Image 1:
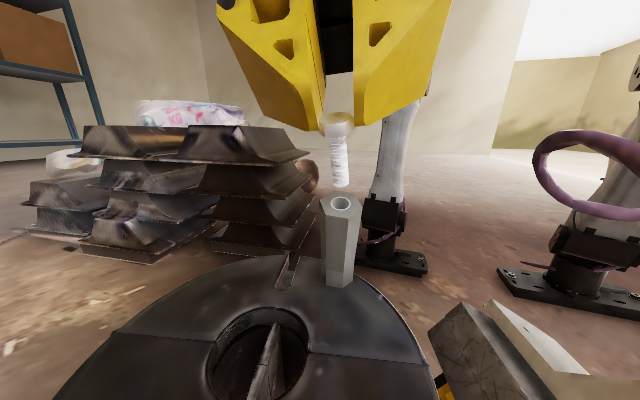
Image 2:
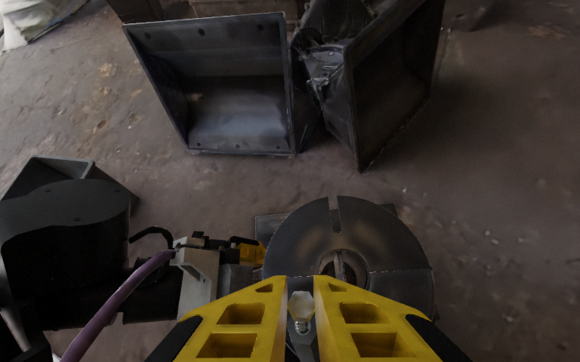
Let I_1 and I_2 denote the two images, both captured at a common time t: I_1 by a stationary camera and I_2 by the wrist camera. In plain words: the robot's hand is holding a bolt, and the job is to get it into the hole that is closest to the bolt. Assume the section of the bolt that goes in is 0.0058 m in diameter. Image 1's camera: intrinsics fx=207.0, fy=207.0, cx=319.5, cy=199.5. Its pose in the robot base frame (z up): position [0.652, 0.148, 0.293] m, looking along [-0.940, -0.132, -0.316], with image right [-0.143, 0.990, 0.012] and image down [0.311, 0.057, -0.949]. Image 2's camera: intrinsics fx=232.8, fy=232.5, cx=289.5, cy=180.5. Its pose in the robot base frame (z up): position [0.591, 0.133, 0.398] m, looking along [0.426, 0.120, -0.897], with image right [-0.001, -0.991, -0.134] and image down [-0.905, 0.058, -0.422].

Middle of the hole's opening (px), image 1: [340, 203]
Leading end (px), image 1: [341, 183]
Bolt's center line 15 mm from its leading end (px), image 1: [337, 146]
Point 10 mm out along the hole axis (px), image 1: [341, 182]
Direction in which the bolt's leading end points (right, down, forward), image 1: [0.14, 0.76, 0.64]
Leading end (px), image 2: [301, 324]
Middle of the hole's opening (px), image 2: [302, 325]
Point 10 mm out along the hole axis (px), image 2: [300, 318]
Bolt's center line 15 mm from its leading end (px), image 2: [301, 312]
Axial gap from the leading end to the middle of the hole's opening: 8.2 mm
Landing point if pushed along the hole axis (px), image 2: [303, 330]
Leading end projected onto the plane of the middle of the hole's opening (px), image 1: [340, 200]
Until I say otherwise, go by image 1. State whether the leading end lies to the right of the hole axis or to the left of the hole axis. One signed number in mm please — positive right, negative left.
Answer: -0.2
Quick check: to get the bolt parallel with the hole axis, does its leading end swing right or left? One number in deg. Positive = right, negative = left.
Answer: -7
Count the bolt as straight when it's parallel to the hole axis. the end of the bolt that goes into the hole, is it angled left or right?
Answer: right
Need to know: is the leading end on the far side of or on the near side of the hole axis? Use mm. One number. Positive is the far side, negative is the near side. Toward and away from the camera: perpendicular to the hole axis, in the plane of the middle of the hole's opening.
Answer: 1.9
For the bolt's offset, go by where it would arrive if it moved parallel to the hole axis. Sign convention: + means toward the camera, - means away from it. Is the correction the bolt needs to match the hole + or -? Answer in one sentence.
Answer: The correction is +.
